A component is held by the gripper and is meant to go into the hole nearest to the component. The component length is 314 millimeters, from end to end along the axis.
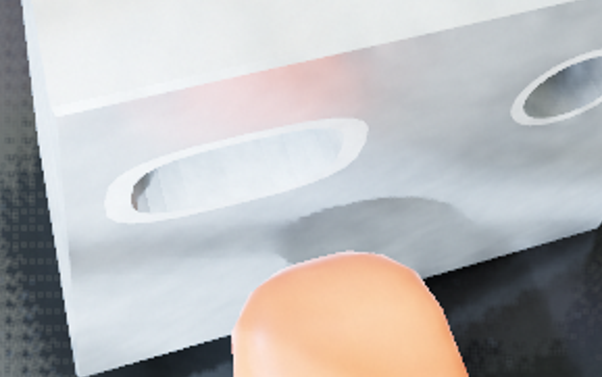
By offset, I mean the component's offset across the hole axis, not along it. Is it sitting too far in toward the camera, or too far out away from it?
Too far out away from it

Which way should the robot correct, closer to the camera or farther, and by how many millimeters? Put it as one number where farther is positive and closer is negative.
-7.0 mm

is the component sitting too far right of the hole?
yes
